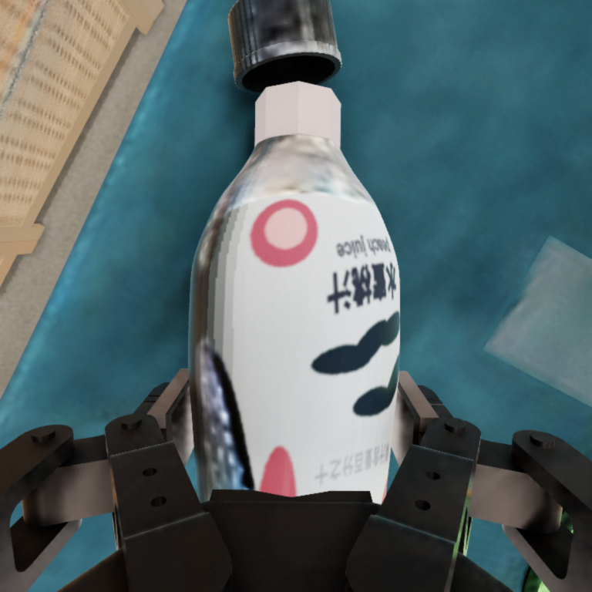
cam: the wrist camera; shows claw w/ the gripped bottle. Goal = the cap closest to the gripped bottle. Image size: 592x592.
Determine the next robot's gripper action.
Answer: Swing the gripped bottle's tail end 9 degrees to the right and 9 degrees away from the viewer, pivoting on its leading end. Shift the gripped bottle 1.8 mm to the left and 7.1 mm toward the viewer. Then push it straight in.
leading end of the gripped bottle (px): [298, 102]
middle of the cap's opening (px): [288, 76]
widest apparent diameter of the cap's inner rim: 95 px
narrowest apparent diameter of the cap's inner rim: 34 px
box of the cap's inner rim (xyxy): [241, 54, 335, 93]
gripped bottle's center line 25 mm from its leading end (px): [297, 178]
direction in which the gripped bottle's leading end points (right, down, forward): [0.01, -1.00, 0.00]
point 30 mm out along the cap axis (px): [303, 174]
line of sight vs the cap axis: 71 degrees
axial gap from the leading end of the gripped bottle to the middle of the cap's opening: 6.2 mm
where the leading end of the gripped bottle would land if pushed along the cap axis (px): [295, 82]
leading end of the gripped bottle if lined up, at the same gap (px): [291, 96]
